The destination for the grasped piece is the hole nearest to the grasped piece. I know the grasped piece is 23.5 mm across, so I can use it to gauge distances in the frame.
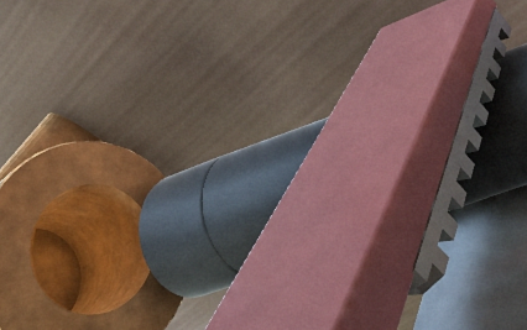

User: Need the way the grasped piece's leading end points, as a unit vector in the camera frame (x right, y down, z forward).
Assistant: [-0.75, 0.40, 0.53]
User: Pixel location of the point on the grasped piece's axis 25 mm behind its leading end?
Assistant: (277, 201)
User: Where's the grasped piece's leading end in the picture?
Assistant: (185, 234)
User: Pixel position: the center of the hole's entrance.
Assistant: (95, 246)
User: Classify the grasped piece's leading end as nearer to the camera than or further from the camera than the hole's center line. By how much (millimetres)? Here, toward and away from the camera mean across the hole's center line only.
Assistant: 13 mm further
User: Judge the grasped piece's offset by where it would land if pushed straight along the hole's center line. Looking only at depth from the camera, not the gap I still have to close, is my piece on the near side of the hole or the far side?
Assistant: It's on the far side.
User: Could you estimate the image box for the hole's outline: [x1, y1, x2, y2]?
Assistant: [30, 184, 153, 314]
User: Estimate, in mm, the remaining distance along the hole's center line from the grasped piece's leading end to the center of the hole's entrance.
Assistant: 9 mm
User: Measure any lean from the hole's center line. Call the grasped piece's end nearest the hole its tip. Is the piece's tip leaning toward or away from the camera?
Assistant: It's leaning toward the camera.
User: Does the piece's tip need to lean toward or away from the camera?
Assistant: It needs to lean away from the camera.
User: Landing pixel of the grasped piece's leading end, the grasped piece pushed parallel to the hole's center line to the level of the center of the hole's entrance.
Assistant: (164, 244)
